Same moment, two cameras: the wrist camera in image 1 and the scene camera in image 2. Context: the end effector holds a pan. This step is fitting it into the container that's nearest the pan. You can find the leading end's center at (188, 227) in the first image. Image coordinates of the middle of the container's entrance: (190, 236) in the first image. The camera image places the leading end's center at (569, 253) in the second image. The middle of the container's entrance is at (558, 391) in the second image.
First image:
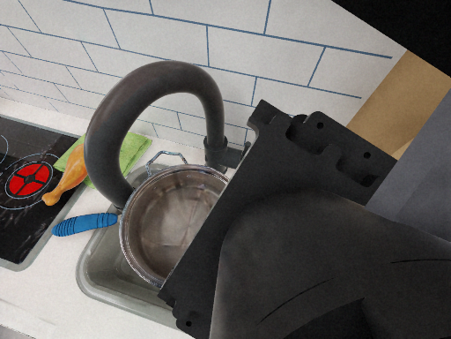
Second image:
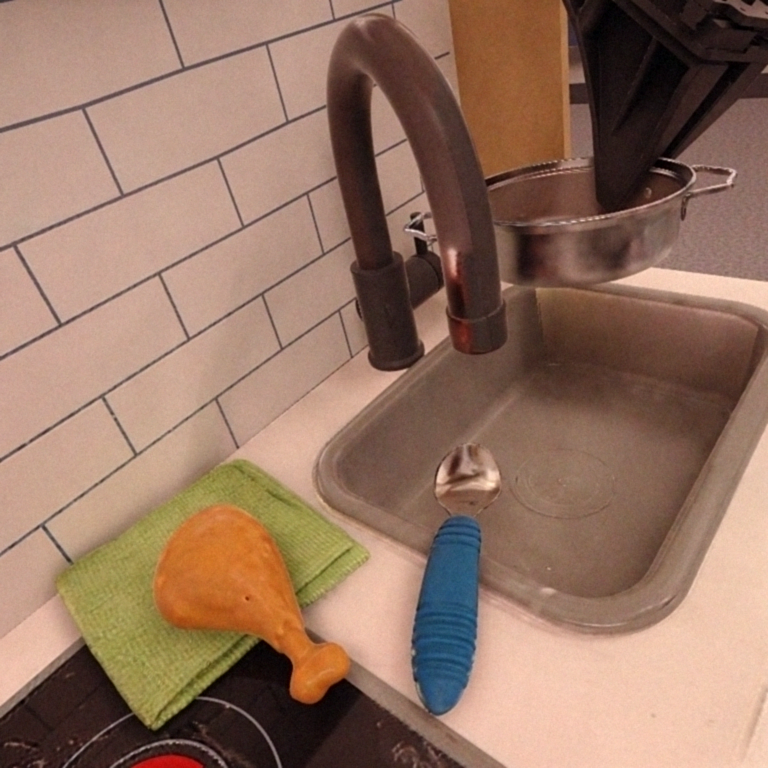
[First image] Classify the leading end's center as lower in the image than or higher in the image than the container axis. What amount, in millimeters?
6 mm lower

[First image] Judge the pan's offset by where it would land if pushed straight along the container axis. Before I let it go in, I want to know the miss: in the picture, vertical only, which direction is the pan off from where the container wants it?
Down

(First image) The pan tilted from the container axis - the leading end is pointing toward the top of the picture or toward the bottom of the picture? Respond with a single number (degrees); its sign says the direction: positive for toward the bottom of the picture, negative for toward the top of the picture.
1

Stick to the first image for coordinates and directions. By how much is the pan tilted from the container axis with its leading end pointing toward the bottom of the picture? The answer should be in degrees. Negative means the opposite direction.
1

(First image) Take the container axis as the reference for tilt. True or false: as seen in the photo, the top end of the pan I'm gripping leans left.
False

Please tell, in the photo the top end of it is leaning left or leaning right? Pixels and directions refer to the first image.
right

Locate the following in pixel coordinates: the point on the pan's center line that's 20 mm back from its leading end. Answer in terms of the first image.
(187, 220)

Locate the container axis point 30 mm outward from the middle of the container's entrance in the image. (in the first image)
(187, 231)

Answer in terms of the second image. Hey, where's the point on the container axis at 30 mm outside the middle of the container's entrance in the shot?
(556, 343)

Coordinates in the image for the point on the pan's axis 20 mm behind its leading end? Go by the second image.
(568, 210)

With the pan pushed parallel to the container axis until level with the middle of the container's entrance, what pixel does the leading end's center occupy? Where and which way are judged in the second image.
(573, 383)

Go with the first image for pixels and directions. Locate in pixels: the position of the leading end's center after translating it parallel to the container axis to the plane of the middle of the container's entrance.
(196, 242)

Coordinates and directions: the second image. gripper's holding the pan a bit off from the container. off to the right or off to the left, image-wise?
to the right

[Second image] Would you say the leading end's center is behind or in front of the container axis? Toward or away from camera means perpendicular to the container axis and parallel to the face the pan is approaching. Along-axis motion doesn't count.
Behind
